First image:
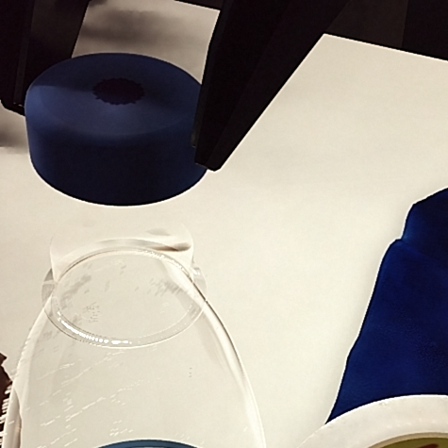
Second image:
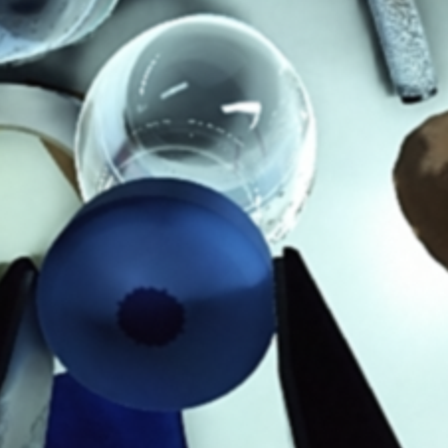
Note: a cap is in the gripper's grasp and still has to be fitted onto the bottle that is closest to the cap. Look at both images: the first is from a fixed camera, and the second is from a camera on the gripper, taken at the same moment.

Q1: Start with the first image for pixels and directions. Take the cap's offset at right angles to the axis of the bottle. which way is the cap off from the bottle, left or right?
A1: right
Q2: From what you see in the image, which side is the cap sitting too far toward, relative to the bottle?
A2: The right
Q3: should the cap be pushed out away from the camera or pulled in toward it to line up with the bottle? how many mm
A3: pulled in toward the camera, 2 mm
